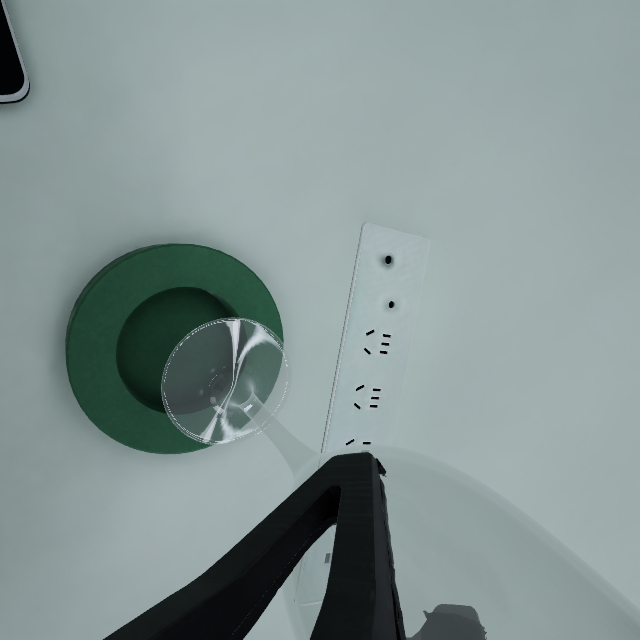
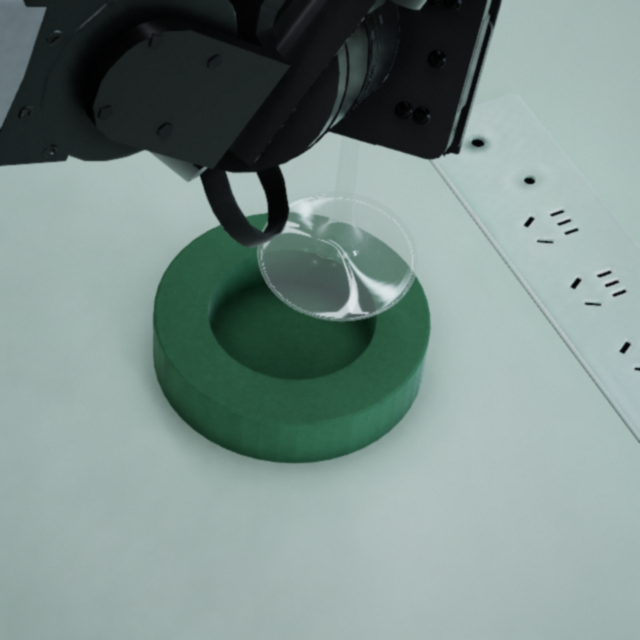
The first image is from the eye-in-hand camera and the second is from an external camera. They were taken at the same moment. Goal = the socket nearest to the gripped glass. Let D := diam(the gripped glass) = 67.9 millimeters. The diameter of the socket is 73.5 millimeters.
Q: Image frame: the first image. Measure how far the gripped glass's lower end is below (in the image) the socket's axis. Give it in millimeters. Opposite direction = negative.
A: 10.0
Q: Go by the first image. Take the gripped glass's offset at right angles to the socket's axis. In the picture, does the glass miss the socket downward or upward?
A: It misses downward in the picture.
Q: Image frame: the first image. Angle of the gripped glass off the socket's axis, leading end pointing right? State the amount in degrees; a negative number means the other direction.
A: 2
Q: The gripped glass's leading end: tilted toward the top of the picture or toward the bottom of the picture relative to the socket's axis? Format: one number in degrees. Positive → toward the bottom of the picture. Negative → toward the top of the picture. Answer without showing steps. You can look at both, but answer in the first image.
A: -3
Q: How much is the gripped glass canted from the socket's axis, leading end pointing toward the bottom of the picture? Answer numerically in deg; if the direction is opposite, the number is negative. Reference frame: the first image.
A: -3
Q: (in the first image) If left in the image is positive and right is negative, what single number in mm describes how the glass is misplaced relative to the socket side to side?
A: -13.6 mm
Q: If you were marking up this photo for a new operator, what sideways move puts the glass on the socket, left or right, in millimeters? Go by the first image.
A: Left, 13.6 mm
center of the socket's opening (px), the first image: (185, 351)
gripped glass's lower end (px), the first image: (229, 381)
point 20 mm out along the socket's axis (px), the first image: (194, 358)
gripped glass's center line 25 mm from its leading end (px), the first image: (243, 397)
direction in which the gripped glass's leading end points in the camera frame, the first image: [-0.43, -0.19, 0.89]
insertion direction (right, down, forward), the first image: [-0.46, -0.14, 0.88]
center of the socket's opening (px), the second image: (292, 313)
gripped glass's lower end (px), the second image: (337, 257)
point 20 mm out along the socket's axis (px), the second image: (295, 283)
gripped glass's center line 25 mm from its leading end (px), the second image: (342, 220)
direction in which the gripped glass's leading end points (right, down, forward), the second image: [-0.07, 0.59, 0.80]
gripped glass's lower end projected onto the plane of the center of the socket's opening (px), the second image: (331, 313)
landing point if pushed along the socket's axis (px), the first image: (210, 366)
